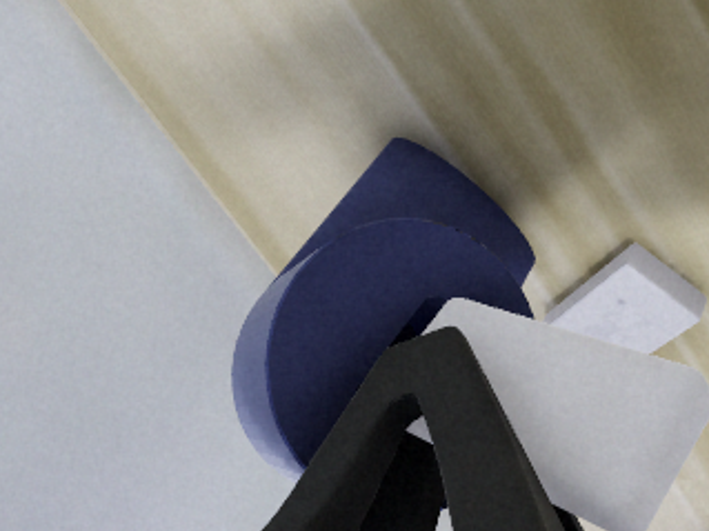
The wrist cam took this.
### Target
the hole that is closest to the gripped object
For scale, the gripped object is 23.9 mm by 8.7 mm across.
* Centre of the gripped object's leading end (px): [421, 356]
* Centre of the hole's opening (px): [412, 360]
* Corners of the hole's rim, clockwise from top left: [433, 288], [472, 323], [389, 435], [347, 399]
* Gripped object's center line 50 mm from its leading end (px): [658, 450]
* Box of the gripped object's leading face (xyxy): [366, 290, 471, 425]
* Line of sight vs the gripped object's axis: 42.3 degrees
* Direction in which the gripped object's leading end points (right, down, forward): [-0.66, -0.06, 0.75]
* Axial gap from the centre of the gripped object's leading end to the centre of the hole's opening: 6.3 mm
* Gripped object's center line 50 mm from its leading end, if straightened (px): [547, 336]
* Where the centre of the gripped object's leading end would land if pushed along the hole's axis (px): [410, 358]
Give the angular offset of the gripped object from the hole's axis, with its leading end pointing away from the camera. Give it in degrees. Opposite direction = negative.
-19.9
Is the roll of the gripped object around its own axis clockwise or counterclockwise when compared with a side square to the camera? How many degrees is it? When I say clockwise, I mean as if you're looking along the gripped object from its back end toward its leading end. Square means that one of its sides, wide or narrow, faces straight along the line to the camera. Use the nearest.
Clockwise, 22.7 degrees
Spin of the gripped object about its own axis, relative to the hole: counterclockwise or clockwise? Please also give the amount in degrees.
Clockwise, 1.3 degrees
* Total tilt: 27.7 degrees
